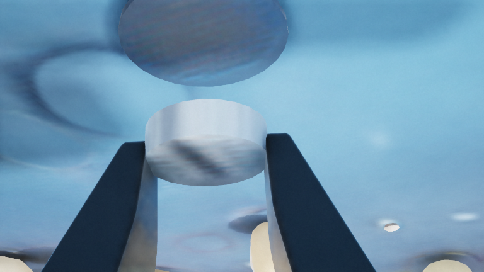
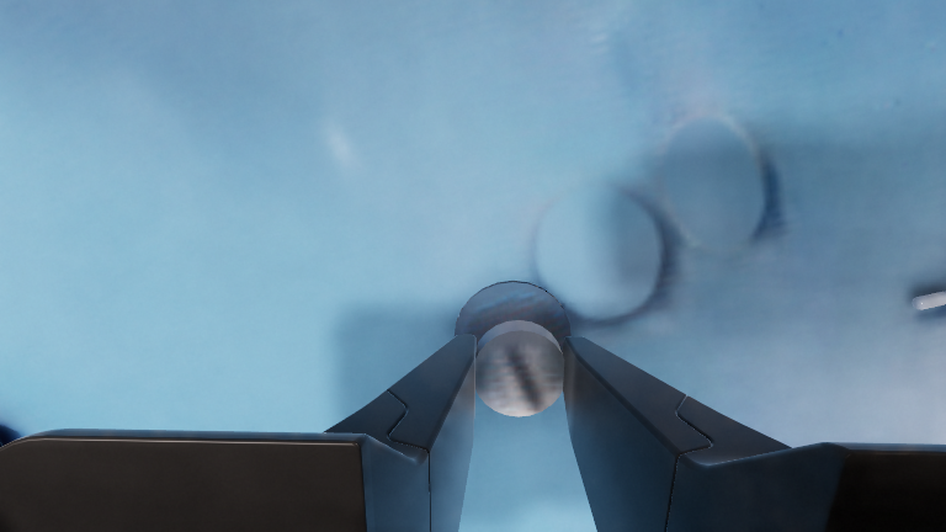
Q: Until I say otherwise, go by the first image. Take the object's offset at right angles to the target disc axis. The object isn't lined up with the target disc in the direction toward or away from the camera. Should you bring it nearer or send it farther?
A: Nearer
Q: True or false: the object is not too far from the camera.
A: False
